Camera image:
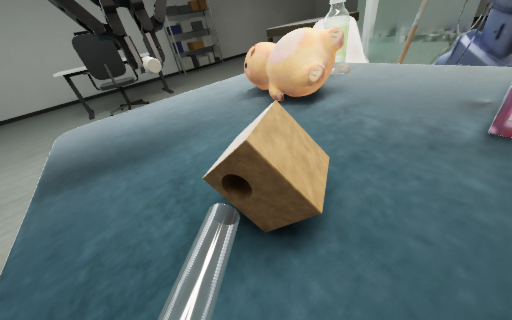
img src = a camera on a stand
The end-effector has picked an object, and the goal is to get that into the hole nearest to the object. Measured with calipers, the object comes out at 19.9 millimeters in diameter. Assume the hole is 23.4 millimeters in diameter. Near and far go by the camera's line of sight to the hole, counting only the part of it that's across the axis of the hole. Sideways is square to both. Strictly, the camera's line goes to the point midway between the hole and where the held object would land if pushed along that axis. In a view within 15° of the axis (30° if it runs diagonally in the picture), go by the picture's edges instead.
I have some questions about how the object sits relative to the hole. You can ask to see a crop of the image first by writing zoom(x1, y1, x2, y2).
zoom(120, 100, 340, 320)
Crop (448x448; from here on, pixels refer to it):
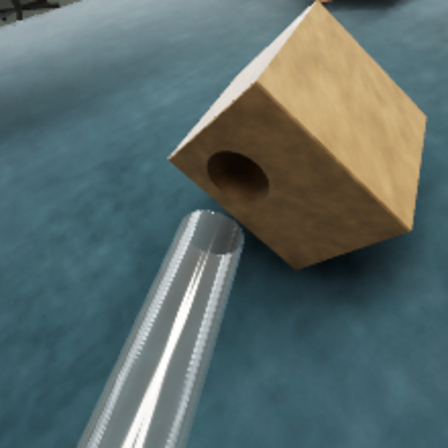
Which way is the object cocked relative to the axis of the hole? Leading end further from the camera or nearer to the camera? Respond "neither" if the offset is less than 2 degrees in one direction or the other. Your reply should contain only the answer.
Further
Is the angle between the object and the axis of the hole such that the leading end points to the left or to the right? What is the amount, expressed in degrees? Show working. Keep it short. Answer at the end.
Leading end at (212, 233)
50 mm back along its center line: (141, 424)
If it were straight, that would be at (103, 417)
The difference has a component of 34.9 px to the right
At about 4.83 px/mm, that's 34.9 / 4.83 = 7.2 mm
Its back end leans asin(7.2 / 50) = 8° that way, so its leading end points to the left
So: 8 degrees left
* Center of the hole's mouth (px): (237, 177)
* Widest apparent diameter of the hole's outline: 69 px
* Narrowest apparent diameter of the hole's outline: 43 px
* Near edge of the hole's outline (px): (249, 158)
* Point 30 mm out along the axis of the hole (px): (193, 249)
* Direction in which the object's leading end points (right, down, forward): [0.16, -0.55, 0.82]
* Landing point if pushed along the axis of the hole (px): (242, 183)
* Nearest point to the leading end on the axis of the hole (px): (207, 227)
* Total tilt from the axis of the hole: 12 degrees
